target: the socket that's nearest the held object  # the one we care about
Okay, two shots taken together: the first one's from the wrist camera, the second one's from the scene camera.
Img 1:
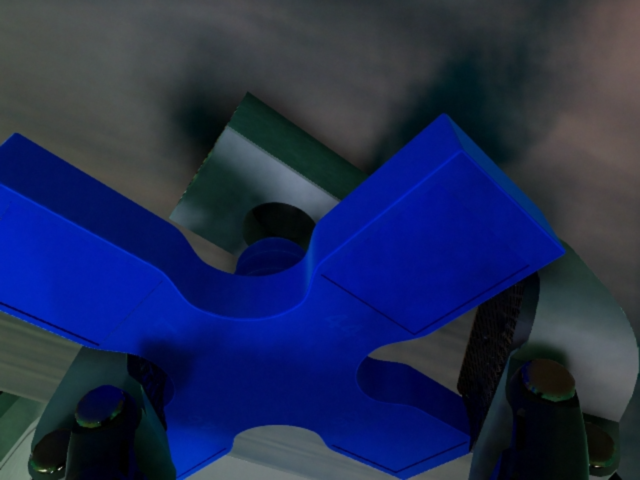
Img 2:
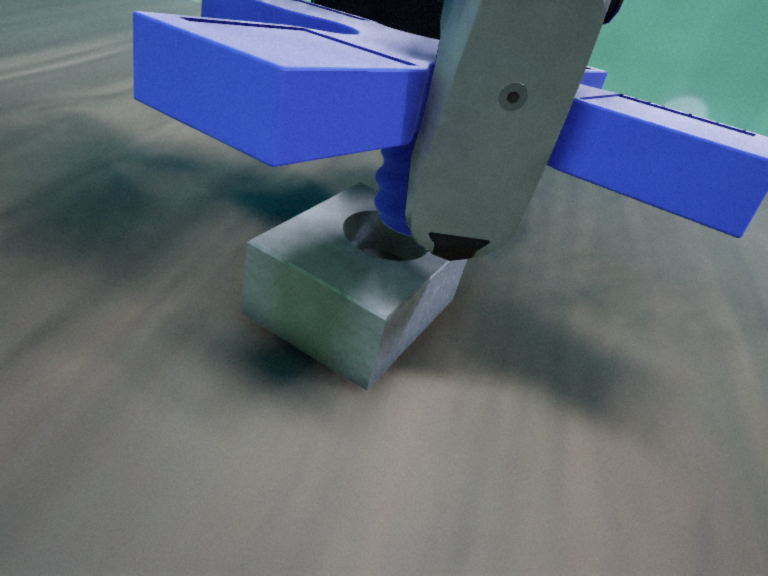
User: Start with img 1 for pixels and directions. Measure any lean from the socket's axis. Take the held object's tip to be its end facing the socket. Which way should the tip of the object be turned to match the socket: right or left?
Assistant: Right

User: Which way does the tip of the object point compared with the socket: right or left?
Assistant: Left

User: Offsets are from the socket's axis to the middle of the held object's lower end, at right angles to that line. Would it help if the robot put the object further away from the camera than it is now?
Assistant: No

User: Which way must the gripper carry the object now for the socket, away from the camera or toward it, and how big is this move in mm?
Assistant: Toward the camera, 5.1 mm.
